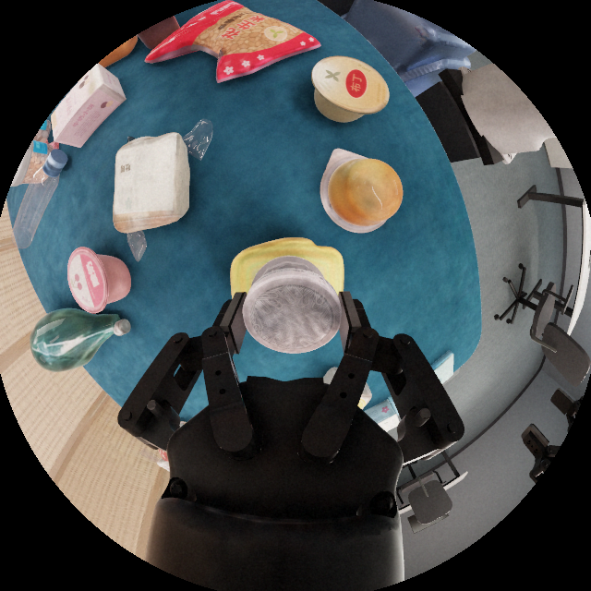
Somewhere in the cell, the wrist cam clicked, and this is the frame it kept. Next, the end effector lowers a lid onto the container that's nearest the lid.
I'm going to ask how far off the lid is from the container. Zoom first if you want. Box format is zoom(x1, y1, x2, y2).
zoom(200, 250, 350, 400)
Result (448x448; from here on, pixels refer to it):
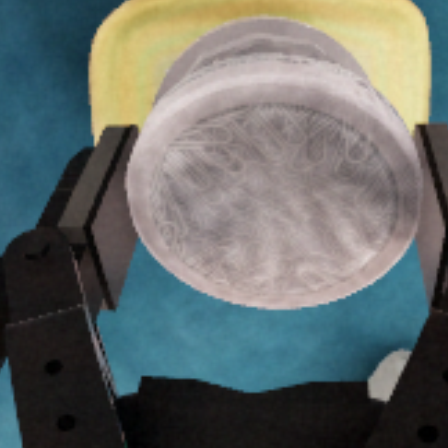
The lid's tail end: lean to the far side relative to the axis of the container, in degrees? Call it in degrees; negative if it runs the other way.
11
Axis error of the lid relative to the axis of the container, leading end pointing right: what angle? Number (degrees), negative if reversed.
10
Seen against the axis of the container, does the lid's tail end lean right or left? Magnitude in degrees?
10 degrees left
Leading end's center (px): [275, 182]
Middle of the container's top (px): [269, 146]
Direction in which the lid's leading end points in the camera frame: [0.03, -0.54, 0.84]
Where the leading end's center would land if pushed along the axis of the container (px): [266, 143]
